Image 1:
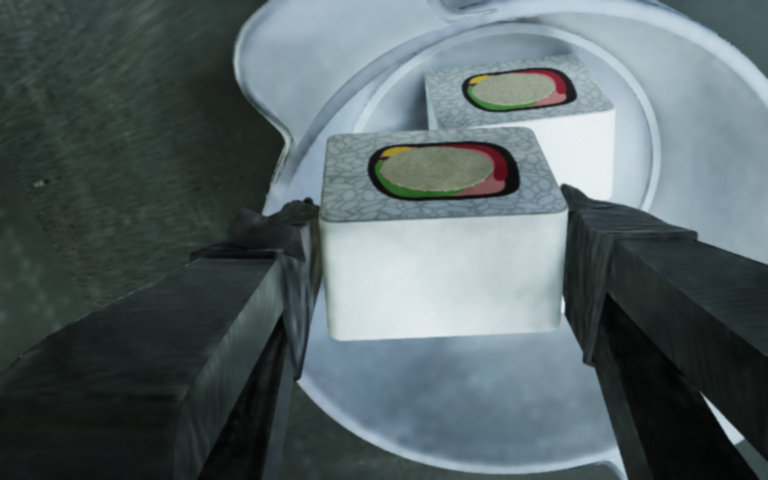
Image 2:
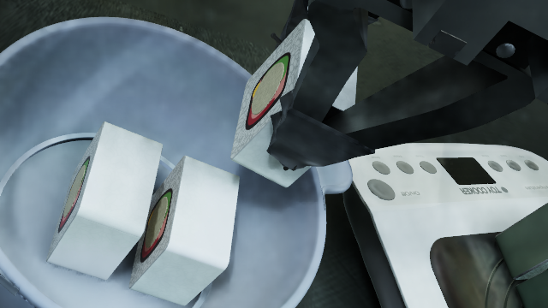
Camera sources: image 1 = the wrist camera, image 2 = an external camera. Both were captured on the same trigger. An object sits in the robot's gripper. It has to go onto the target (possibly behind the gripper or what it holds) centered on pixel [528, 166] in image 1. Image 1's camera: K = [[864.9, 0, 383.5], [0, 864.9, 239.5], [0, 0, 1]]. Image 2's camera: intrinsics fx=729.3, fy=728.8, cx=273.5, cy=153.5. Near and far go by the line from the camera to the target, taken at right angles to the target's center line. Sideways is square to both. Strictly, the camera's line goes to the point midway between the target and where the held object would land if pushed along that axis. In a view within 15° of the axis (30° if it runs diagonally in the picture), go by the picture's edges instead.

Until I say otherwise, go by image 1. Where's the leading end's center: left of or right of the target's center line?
left
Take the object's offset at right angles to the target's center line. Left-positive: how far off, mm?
22.2 mm
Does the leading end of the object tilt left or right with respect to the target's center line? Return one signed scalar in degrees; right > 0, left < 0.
1
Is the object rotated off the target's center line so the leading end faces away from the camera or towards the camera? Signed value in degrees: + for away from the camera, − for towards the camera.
4
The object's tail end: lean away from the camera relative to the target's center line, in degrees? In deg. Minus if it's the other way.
-4
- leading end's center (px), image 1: [426, 193]
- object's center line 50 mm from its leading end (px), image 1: [447, 323]
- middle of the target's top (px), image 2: [207, 206]
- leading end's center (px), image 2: [215, 147]
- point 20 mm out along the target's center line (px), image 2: [234, 177]
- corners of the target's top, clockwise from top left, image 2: [184, 153], [240, 174], [230, 263], [168, 243]
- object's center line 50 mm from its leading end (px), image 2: [297, 61]
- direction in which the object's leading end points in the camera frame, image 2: [-0.54, 0.51, 0.67]
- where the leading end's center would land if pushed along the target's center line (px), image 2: [211, 152]
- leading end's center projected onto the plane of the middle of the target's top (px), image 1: [424, 185]
